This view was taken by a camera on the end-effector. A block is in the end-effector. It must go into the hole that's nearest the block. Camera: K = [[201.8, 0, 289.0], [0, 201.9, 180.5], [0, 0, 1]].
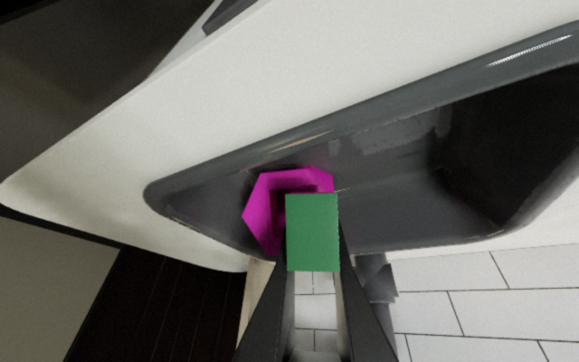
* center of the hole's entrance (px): (287, 212)
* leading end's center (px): (312, 220)
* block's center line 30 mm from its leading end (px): (312, 229)
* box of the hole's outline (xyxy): [268, 187, 306, 238]
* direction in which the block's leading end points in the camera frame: [0.13, 0.03, 0.99]
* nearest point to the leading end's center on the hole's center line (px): (281, 217)
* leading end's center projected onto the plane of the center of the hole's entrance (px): (314, 215)
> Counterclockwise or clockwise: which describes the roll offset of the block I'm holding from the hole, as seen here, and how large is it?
Clockwise, 4°.
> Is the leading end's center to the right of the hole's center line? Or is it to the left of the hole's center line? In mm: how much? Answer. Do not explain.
right, 21.9 mm
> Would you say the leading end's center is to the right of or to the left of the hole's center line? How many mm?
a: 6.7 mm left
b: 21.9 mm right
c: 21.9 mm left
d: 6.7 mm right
b
